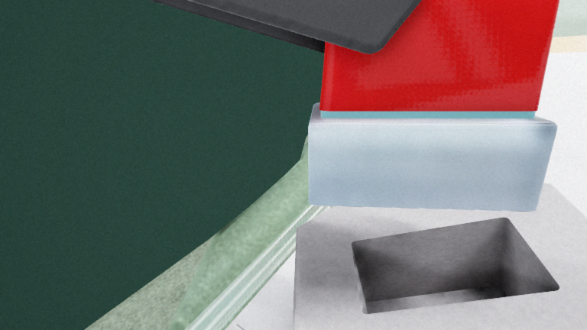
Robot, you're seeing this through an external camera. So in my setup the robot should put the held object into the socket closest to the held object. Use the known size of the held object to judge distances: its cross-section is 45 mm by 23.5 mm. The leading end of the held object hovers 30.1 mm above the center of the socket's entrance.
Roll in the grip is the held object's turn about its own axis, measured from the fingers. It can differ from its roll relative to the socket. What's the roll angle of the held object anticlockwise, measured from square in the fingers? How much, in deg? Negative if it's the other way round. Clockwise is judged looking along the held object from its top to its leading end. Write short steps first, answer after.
Across its leading end, its midline runs from [310, 184] to [508, 188]
Square in the fingers, that would run from [310, 184] to [508, 188]
So it's rolled about 0°
Final answer: 0
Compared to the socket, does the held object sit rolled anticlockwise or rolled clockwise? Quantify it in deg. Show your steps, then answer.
Across its leading end, its midline runs from [310, 184] to [508, 188]
Matched to the socket, that would run from [310, 185] to [507, 187]
So it's rolled about 2° clockwise
Final answer: clockwise, 2°
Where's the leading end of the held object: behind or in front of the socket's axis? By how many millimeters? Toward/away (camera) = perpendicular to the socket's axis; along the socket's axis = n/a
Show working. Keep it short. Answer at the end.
Leading end at [407, 186], socket at [439, 262]
Gap along the axis ≈ 30.1 mm
Pushed straight in, it lands at [416, 270]
Its miss has a component of 9.4 px toward the viewer
Scale that way ≈ 2.88 px/mm
Offset = 9.4 / 2.88 = 3.3 mm
Final answer: in front, 3.3 mm
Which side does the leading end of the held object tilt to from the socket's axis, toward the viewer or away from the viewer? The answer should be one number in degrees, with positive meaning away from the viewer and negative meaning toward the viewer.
-16
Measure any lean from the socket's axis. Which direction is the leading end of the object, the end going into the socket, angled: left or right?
left
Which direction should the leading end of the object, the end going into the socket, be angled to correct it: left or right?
right
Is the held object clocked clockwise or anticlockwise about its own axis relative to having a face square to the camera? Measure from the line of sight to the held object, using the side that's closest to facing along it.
anticlockwise
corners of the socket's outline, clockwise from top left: [350, 241], [507, 216], [562, 289], [361, 314]
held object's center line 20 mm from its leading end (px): [416, 100]
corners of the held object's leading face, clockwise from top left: [313, 167], [485, 170], [539, 212], [308, 206]
